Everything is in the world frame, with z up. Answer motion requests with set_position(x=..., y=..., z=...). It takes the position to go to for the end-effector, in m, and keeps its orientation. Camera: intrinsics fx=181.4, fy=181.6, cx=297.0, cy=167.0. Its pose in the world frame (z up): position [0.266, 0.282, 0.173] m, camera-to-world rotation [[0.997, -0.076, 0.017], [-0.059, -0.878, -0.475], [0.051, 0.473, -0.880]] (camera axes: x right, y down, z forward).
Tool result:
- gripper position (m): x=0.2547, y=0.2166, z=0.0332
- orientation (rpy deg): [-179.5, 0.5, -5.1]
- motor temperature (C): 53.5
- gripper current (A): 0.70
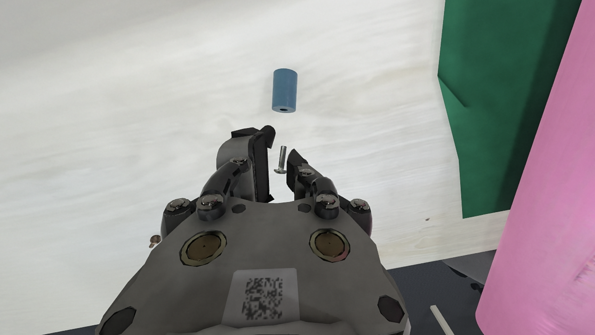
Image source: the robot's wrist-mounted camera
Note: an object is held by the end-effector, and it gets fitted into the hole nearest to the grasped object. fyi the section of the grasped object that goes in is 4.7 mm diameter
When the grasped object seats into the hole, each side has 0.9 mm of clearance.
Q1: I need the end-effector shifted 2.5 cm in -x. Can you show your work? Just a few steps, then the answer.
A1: Now at x=0.2547, y=0.2166, z=0.0332
Move by x=-0.0250, y=0.0000, z=0.0000
x: 0.2547 - 0.0250 = 0.2297
y: 0.2166 + 0.0000 = 0.2166
z: 0.0332 + 0.0000 = 0.0332
Answer: set_position(x=0.2297, y=0.2166, z=0.0332)
